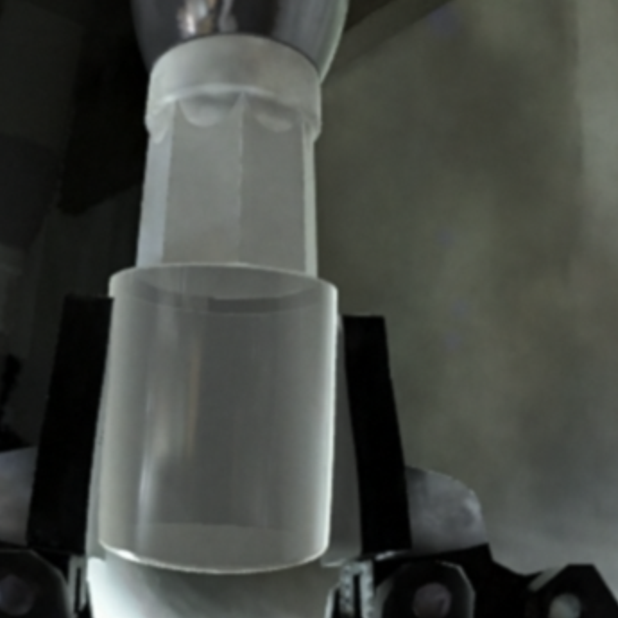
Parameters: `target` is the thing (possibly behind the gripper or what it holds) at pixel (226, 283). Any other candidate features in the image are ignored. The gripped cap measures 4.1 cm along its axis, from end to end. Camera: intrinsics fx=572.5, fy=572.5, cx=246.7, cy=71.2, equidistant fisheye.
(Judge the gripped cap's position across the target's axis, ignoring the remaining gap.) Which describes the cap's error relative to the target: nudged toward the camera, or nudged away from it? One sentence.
It's nudged toward the camera.

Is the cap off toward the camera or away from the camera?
toward the camera

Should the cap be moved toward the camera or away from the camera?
away from the camera

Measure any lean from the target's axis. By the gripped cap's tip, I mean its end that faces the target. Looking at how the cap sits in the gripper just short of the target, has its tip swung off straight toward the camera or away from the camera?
Its tip has swung 2° away from the camera.

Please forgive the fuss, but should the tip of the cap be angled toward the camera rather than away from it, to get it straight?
Yes
